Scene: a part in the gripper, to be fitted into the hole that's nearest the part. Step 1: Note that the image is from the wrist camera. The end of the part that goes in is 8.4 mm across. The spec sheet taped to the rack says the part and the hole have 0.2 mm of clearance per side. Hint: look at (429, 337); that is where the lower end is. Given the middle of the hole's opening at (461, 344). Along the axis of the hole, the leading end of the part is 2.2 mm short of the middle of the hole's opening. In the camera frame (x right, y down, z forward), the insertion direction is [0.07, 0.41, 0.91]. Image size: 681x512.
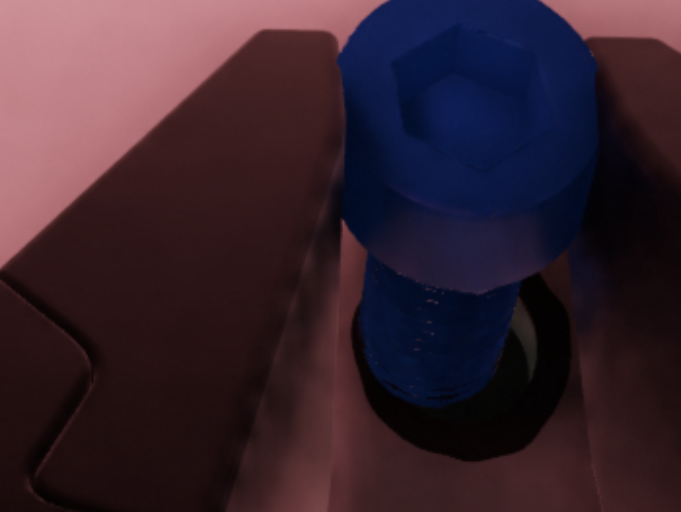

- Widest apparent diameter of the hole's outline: 157 px
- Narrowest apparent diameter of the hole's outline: 149 px
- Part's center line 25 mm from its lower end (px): (465, 127)
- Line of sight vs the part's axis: 24°
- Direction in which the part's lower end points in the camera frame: [0.00, 0.61, 0.79]
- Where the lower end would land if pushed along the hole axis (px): (429, 344)
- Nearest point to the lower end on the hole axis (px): (462, 338)
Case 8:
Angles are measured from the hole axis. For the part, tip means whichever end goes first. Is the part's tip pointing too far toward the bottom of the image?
Yes
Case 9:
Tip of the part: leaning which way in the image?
Left
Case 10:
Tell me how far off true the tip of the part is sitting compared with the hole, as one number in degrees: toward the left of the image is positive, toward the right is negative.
4°
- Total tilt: 14°
